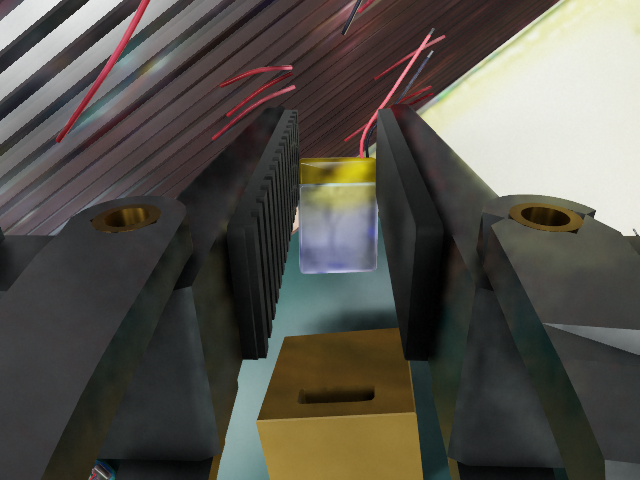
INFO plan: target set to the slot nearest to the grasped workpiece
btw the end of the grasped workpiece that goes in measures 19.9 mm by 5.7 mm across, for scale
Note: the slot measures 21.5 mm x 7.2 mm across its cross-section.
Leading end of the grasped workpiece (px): (337, 270)
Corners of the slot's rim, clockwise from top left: (300, 388), (374, 383), (374, 400), (296, 405)
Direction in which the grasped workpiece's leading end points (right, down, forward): [0.01, 0.97, 0.26]
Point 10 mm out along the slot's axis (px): (330, 363)

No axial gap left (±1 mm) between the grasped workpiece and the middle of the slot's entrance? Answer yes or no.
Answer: No
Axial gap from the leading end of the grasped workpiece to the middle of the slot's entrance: 35.2 mm
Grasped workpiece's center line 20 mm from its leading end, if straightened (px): (326, 196)

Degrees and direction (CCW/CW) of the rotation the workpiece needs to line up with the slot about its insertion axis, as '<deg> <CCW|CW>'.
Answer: 11 CW

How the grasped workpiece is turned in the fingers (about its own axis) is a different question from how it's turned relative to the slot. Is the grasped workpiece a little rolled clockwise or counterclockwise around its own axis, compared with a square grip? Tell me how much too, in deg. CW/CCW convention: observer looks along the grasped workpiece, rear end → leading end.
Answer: 7° counterclockwise

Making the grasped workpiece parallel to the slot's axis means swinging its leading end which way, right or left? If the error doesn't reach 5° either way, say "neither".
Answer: Right

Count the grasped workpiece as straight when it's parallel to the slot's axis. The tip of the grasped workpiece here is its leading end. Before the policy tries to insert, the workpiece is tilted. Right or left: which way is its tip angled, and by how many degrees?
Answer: Left, 8 degrees

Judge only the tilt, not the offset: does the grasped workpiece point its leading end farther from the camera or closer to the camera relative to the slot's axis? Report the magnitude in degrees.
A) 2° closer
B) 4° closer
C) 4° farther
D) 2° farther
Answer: B

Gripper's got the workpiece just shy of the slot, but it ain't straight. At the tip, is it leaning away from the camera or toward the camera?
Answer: Toward

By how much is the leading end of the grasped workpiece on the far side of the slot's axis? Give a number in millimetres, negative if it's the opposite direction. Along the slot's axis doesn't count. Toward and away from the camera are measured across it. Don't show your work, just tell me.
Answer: 3.8

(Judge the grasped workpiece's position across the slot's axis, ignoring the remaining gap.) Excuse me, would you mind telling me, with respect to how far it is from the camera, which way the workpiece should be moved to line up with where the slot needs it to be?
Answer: Nearer the camera
